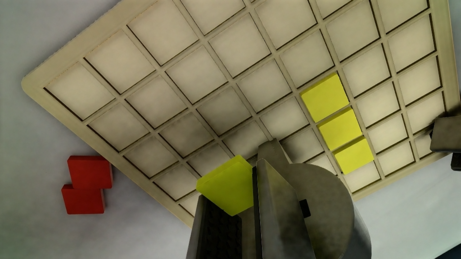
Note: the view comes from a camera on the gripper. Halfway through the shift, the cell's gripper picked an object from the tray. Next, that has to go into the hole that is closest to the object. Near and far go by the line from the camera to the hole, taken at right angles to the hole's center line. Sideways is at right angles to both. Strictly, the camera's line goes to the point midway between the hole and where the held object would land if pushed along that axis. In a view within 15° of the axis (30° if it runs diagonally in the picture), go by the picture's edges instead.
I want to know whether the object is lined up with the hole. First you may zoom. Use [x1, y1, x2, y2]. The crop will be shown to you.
[180, 119, 320, 259]
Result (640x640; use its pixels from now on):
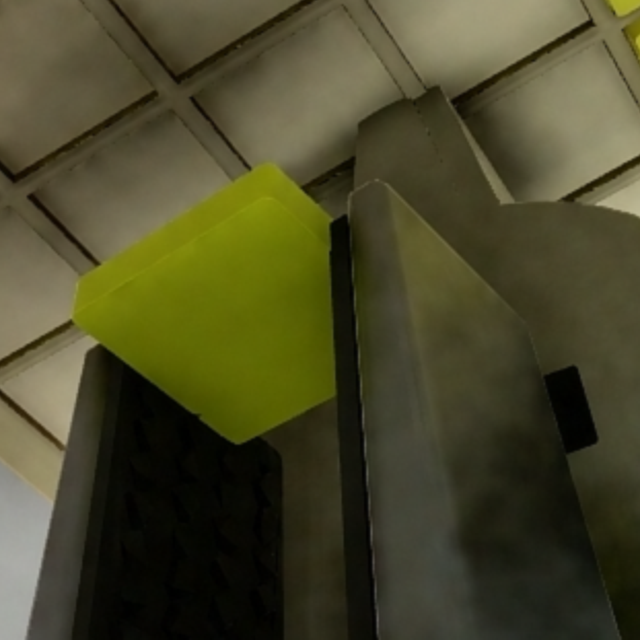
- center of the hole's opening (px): (459, 447)
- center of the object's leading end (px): (330, 379)
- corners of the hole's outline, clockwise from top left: (337, 452), (576, 363), (599, 442), (344, 530)
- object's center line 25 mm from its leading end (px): (165, 240)
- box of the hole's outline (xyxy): [337, 363, 599, 530]
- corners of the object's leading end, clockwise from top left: (236, 409), (429, 307), (434, 345), (235, 448)
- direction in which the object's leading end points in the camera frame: [0.65, 0.63, 0.43]
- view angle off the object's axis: 51.3°
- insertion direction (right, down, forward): [0.52, 0.69, 0.51]
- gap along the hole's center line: 22 mm
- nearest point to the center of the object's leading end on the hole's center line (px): (367, 334)
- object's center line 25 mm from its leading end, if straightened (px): (198, 229)
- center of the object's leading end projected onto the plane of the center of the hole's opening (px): (427, 490)
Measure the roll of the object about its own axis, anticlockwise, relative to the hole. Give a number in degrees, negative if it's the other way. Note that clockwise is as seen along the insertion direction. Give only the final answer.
-0.7
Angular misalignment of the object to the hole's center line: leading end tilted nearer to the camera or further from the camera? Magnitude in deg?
nearer, 5.8°
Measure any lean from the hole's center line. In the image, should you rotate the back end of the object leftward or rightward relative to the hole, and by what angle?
Rightward, 7.1°
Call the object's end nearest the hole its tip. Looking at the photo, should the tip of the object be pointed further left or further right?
It should be pointed further left.
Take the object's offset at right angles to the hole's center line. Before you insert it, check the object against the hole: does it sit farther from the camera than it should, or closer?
Closer
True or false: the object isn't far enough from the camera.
True
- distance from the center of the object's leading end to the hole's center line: 6 mm
